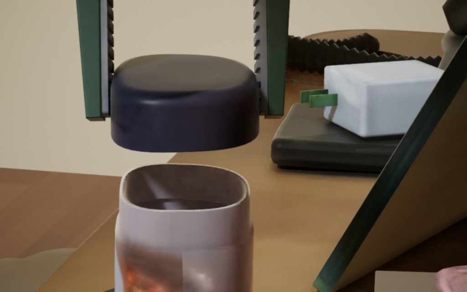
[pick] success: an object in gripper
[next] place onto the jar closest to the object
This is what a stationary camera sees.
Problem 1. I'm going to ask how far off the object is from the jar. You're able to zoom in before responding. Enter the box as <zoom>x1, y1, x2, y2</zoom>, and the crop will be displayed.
<zoom>100, 30, 330, 260</zoom>
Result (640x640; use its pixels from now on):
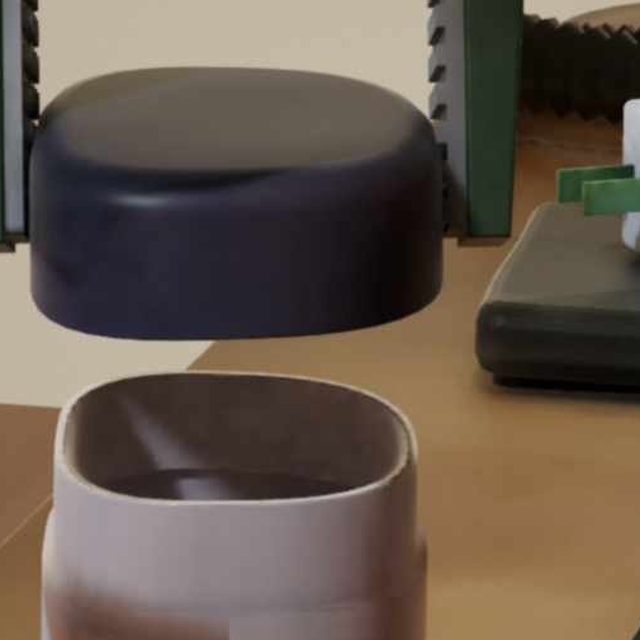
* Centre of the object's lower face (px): [237, 271]
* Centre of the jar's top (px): [236, 433]
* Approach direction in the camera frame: [-0.01, 0.97, 0.25]
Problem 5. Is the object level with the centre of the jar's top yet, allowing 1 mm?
No
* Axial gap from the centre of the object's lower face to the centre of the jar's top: 19.8 mm
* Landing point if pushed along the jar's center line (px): [236, 443]
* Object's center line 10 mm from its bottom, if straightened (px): [238, 182]
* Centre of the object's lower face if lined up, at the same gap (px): [238, 261]
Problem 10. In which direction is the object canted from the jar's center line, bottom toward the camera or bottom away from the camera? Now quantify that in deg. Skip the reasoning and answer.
0°
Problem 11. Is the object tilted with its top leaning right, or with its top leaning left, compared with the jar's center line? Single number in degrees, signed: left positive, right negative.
0
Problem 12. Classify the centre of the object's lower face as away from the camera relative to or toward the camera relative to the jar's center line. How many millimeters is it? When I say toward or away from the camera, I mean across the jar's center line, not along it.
Toward, 4.2 mm
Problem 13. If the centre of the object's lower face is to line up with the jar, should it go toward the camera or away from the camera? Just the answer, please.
Away
